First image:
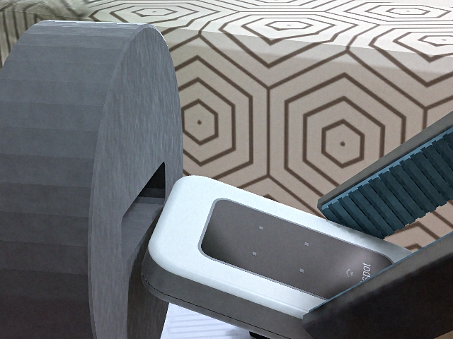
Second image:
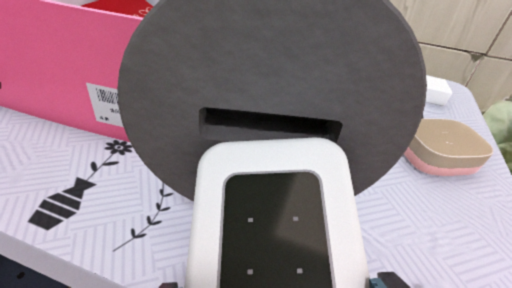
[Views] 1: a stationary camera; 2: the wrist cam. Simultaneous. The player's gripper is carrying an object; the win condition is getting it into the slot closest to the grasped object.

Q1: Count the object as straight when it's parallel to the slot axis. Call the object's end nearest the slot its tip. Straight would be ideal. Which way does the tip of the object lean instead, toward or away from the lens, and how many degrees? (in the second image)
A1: Toward the lens, 19°
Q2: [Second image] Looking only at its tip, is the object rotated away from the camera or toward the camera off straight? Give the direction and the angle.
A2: Toward the camera, 19°
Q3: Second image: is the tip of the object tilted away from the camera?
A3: no
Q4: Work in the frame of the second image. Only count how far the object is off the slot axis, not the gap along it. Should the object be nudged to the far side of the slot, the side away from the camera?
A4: No
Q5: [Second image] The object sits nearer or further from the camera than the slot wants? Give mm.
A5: Further, 6 mm.
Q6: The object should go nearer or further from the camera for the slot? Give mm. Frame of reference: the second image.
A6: Nearer, 6 mm.
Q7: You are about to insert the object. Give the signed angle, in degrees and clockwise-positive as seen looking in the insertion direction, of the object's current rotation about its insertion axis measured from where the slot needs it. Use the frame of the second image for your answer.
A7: -11°
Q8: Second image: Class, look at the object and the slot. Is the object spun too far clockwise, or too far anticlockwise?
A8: anticlockwise
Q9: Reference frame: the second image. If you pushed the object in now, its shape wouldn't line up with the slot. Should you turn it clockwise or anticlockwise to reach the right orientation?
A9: Turn it clockwise.
